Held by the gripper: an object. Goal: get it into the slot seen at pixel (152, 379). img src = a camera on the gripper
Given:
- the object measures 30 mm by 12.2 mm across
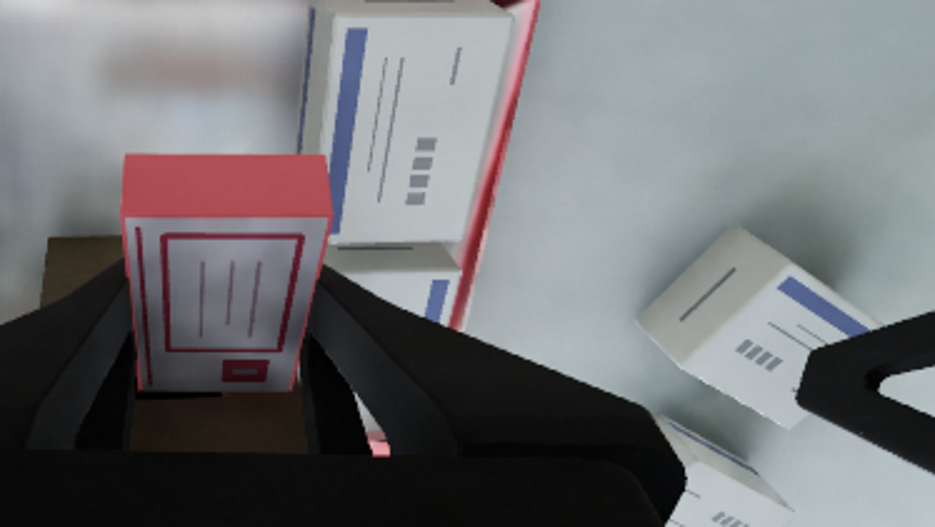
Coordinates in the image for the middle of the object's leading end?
(214, 364)
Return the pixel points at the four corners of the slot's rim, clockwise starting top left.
(77, 363), (223, 358), (232, 397), (75, 402)
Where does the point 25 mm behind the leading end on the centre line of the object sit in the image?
(219, 293)
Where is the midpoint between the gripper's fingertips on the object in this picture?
(219, 290)
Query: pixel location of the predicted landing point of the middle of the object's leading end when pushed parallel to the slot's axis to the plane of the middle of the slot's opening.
(213, 382)
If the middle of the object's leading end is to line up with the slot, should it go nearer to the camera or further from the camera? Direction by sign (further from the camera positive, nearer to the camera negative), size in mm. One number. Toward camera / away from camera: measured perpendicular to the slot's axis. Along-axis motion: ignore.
0.3
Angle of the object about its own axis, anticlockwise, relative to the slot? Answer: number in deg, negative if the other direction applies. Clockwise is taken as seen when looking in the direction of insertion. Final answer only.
-5
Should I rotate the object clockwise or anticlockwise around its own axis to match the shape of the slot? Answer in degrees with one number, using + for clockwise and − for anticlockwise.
-5
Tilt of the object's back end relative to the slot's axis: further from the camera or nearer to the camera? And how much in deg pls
24 degrees nearer
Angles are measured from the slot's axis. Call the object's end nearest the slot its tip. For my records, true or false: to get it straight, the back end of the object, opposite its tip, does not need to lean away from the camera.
False
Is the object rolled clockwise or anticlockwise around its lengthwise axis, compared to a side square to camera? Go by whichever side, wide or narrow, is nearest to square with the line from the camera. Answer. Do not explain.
Anticlockwise
